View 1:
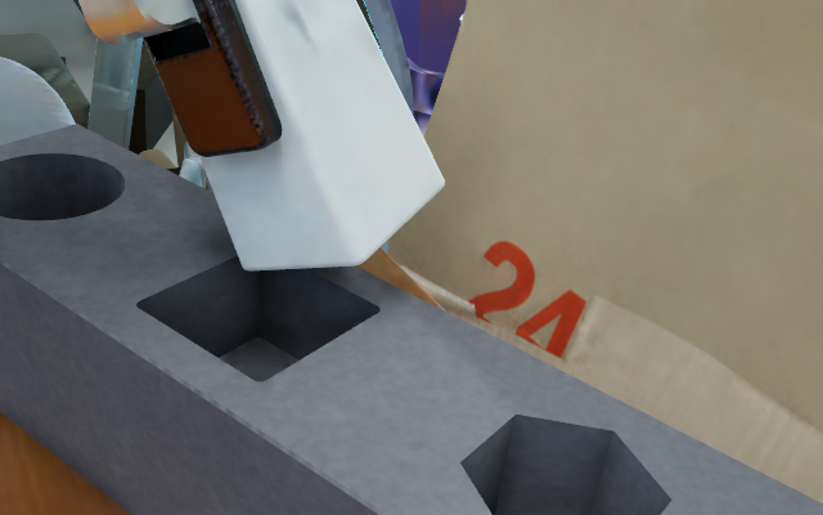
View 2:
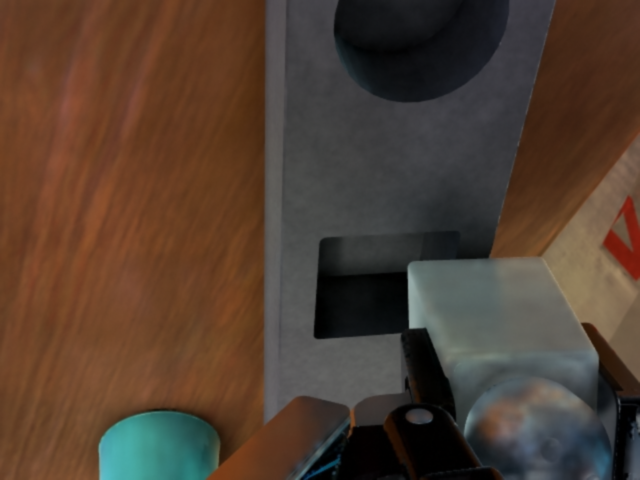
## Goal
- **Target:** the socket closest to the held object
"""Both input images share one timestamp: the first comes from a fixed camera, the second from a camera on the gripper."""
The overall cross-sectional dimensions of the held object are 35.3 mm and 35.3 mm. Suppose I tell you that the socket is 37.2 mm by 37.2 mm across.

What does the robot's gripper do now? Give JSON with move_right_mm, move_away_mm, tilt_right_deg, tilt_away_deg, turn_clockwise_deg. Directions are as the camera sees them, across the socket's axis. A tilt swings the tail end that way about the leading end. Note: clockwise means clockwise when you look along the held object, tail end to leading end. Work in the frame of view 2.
{"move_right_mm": -19.7, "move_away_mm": -11.6, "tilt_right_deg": 1, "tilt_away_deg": 28, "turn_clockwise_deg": 5}
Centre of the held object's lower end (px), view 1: [346, 228]
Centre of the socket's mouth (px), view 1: [260, 306]
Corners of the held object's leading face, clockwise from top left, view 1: [242, 273], [334, 197], [449, 184], [361, 267]
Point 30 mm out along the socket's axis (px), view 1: [265, 179]
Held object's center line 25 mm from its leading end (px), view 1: [301, 126]
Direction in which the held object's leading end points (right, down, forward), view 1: [0.35, 0.85, 0.38]
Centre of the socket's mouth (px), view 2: [384, 287]
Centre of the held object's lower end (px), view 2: [475, 321]
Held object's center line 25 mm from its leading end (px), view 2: [492, 359]
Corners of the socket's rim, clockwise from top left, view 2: [319, 237], [461, 230], [439, 330], [313, 339]
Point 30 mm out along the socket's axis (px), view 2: [410, 372]
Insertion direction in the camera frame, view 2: [-0.14, -0.63, 0.76]
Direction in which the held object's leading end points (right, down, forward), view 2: [0.05, -0.24, 0.97]
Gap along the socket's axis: 12.0 mm
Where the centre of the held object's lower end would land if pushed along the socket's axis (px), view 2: [462, 290]
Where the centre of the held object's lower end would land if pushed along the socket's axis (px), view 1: [342, 274]
